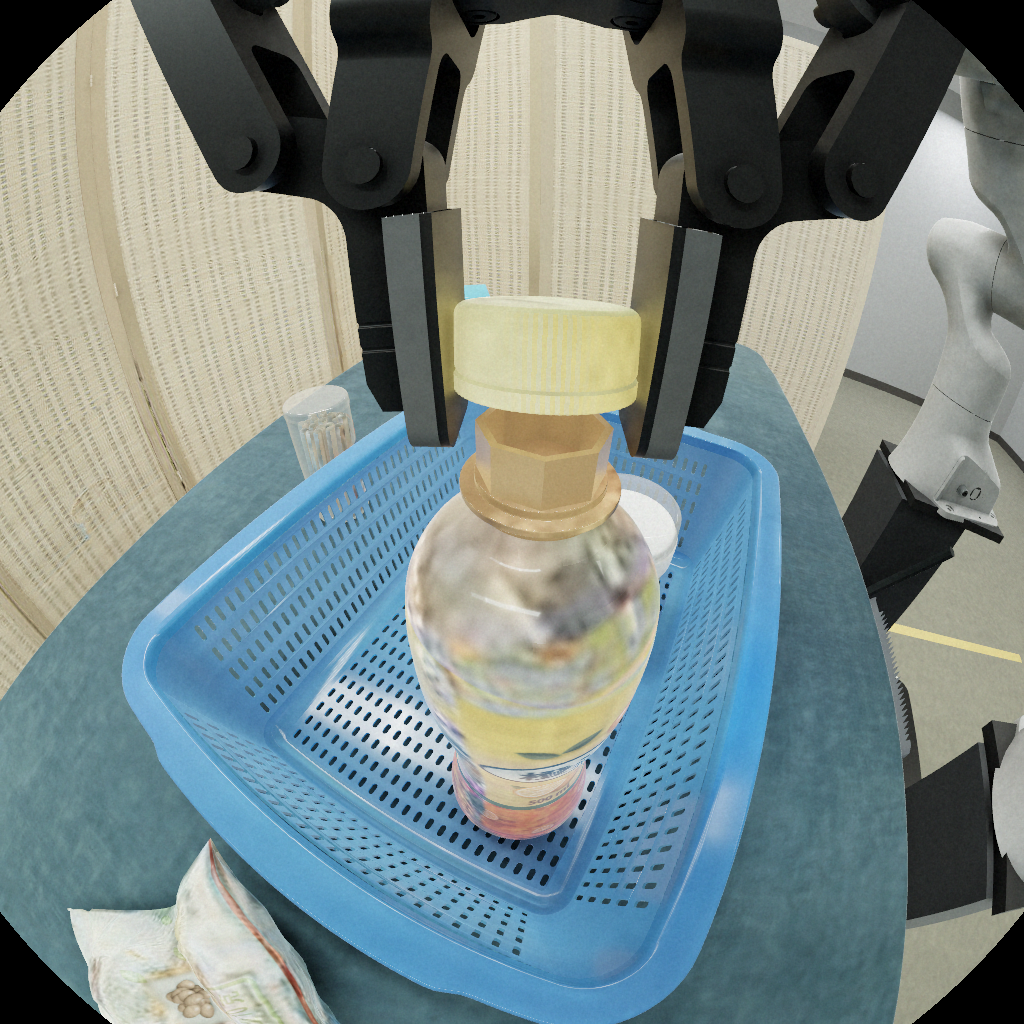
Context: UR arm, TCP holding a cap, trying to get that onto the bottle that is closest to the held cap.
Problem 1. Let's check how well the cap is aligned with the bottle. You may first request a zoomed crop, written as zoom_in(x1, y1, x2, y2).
zoom_in(340, 290, 650, 600)
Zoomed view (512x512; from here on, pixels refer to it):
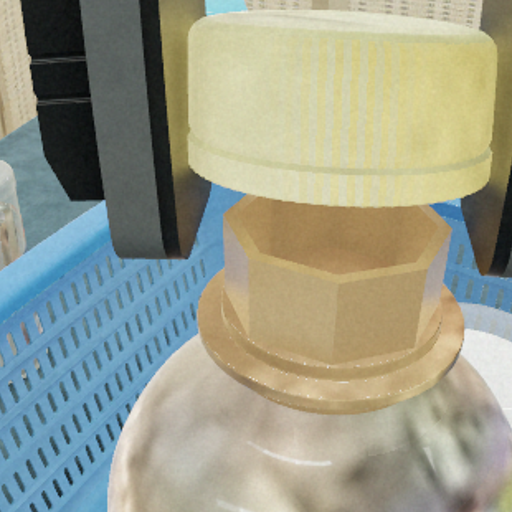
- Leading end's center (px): (339, 159)
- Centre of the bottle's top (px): (337, 220)
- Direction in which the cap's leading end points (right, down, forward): [-0.02, 0.85, 0.52]
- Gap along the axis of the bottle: 8.1 mm
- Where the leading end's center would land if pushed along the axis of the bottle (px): (334, 228)
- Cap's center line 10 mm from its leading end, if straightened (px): (345, 65)
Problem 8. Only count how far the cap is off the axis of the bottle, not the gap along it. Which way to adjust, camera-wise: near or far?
Far.
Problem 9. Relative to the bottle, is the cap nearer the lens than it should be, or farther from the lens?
Nearer
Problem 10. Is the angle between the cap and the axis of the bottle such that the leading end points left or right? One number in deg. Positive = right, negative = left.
+1
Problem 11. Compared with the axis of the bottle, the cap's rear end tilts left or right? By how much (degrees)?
Left, 1 deg
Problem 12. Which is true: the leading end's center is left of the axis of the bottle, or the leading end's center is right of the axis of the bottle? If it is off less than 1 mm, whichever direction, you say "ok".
ok
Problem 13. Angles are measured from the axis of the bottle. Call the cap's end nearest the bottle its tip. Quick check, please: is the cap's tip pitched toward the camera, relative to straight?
Yes
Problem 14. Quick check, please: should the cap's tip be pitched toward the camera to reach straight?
No
